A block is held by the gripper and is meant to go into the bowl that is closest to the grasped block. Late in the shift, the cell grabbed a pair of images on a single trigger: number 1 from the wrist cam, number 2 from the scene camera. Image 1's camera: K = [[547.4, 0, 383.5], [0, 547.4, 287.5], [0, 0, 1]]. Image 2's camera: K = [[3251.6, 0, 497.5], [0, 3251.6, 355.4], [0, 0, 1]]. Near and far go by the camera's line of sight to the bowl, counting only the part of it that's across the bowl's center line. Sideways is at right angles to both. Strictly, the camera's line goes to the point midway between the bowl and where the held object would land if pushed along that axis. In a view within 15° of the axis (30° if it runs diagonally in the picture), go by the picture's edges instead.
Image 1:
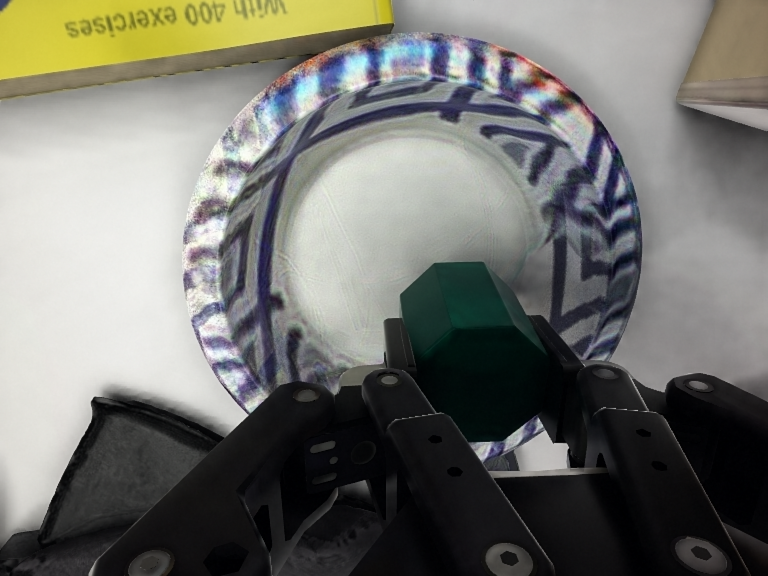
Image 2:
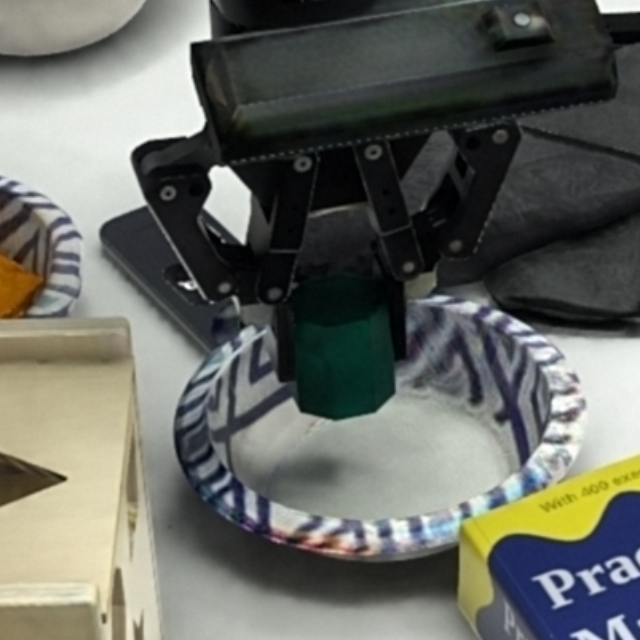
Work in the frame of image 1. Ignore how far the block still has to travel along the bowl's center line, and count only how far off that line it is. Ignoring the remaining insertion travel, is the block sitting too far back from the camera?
Yes.
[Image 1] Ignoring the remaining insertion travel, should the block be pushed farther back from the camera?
No.
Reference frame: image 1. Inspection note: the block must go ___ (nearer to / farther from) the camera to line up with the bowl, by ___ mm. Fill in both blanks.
Nearer to, 12 mm
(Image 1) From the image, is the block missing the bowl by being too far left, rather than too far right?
No
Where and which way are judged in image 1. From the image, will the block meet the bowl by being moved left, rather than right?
Yes
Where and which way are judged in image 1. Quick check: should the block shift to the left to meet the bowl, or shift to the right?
It should shift to the left.
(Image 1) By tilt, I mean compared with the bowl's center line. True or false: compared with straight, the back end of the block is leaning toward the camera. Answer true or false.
false
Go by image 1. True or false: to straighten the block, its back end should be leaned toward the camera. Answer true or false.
true
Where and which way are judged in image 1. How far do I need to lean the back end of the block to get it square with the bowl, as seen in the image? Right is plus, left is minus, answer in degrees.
4°
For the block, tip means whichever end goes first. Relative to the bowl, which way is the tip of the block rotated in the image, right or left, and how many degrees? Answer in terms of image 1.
Right, 4 degrees
